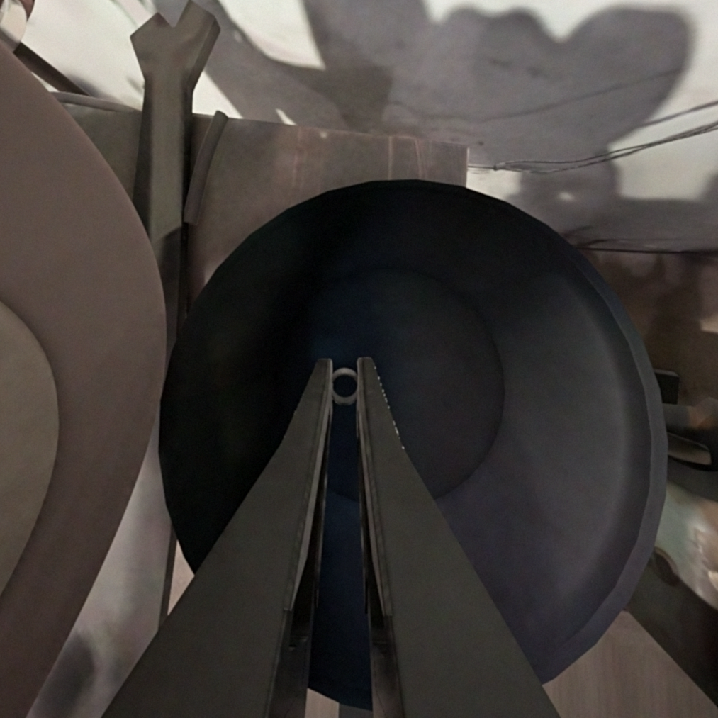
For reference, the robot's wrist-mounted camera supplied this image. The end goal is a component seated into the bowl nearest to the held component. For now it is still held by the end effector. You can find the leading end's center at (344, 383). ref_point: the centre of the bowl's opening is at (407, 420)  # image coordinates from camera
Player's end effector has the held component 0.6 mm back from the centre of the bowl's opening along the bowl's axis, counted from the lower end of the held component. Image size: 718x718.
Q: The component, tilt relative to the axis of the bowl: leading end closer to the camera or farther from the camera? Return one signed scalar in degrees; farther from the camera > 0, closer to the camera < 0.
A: -0.3
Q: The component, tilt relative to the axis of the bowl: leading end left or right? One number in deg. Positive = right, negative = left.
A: 1.3
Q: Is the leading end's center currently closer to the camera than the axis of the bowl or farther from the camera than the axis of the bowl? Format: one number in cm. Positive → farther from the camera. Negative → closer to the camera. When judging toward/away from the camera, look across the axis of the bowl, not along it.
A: -1.98
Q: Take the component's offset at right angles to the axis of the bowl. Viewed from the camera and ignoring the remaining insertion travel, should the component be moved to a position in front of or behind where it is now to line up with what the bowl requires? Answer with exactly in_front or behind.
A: behind
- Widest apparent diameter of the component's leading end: 32 px
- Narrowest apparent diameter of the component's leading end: 31 px
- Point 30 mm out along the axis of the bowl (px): (434, 475)
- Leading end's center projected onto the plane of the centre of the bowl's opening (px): (344, 383)
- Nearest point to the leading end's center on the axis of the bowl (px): (407, 421)
